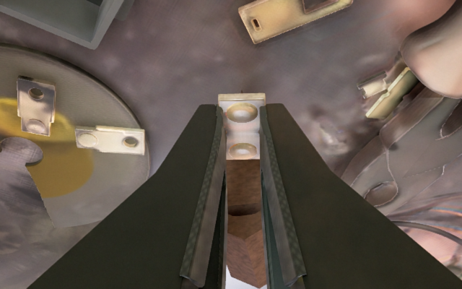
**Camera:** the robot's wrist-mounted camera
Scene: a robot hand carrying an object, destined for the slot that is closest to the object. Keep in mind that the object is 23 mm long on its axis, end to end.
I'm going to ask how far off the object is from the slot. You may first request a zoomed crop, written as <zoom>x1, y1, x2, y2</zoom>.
<zoom>180, 59, 410, 289</zoom>
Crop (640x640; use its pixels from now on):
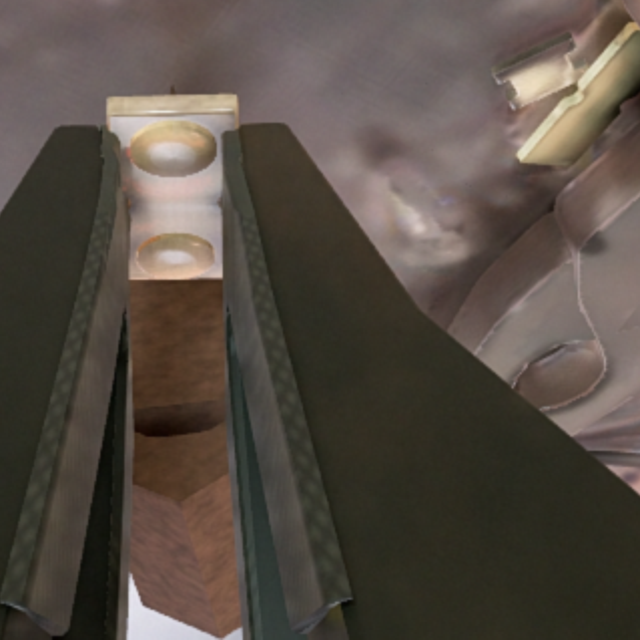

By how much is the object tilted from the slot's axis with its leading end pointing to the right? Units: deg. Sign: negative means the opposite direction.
-7

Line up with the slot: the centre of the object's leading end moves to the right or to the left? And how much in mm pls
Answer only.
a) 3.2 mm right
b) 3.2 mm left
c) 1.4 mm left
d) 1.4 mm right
b

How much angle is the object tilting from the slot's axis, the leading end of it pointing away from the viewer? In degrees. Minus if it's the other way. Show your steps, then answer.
Leading end at (176,276)
20 mm back along its center line: (173,136)
If it were straight, that would be at (132,101)
The difference has a component of 37.8 px toward the viewer
At about 8.48 px/mm, that's 37.8 / 8.48 = 4.5 mm
Its rear end leans asin(4.5 / 20) = 13° that way, so its leading end points away from the viewer
So: 13

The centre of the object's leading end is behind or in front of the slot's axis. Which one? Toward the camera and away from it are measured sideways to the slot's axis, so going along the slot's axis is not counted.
In front

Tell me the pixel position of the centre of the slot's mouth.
(178,419)

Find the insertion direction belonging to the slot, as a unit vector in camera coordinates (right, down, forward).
[0.19, 0.69, 0.70]

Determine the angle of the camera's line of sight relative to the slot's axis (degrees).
38°

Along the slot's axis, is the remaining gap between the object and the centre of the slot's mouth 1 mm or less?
No

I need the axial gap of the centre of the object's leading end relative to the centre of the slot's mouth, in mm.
24.9 mm

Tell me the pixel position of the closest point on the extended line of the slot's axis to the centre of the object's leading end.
(131,250)

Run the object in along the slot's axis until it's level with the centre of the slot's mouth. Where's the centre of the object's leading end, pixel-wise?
(219,446)

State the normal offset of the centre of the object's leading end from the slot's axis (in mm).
5.6 mm
